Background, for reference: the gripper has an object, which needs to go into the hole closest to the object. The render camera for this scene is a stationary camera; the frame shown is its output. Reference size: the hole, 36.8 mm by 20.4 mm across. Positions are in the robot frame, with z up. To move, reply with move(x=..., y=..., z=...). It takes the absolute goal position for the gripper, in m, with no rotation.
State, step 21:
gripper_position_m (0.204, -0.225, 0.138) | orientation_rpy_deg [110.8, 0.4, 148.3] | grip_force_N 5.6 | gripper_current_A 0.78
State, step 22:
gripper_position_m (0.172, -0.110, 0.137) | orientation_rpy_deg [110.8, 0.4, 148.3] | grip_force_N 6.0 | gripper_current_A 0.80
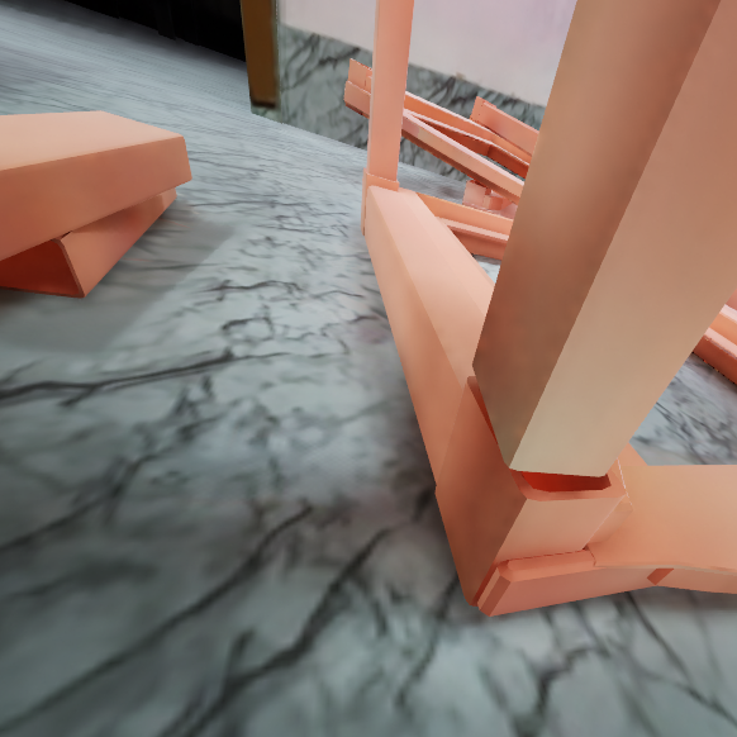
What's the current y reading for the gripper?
-0.110 m

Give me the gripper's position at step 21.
(0.204, -0.225, 0.138)

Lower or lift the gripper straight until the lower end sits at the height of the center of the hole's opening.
move(x=0.172, y=-0.110, z=0.132)
